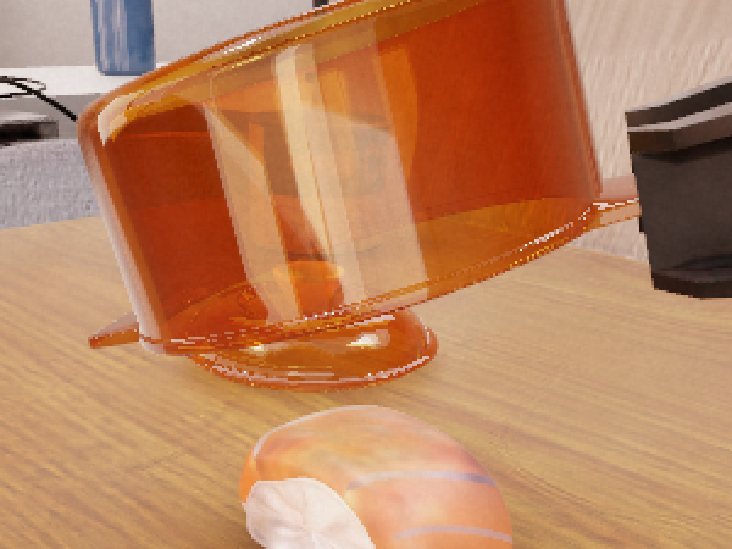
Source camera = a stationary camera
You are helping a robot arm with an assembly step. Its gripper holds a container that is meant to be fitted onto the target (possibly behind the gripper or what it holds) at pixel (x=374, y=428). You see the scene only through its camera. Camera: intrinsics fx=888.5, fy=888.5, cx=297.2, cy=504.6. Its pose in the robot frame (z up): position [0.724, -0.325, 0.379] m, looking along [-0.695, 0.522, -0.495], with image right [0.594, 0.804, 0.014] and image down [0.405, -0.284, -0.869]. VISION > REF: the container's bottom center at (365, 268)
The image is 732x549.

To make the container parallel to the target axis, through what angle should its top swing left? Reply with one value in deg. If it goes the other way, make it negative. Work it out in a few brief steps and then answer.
Bottom at (365, 268)
30 mm back along its center line: (318, 93)
If it were straight, that would be at (375, 85)
The difference has a component of 56.6 px left
At about 6.03 px/mm, that's 56.6 / 6.03 = 9.4 mm
Its top leans asin(9.4 / 30) = 18° that way, so its bottom points right
Final answer: -18
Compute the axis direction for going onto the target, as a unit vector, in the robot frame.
[0.00, 0.00, -1.00]
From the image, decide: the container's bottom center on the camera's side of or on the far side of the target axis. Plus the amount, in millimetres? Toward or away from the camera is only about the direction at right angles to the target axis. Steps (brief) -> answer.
Bottom at (365, 268), target at (374, 428)
Gap along the axis ≈ 29.0 mm
Pushed straight on, it lands at (358, 416)
Its miss has a component of 11.0 px away from the camera
Scale that way ≈ 2.12 px/mm
Offset = 11.0 / 2.12 = 5.2 mm
Final answer: far side, 5.2 mm
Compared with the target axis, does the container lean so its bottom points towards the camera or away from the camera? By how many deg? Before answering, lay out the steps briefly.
If it were straight, the container would be seen about 75° from end-on
It's seen about 81° from end-on
Its top leans 81 - 75 = 6° away from the camera, so its bottom points towards the camera
Final answer: towards, 6 deg
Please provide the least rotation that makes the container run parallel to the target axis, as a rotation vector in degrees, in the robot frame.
[-10, 16, 0]
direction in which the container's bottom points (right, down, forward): [0.29, 0.88, 0.37]
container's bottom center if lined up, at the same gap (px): (383, 277)
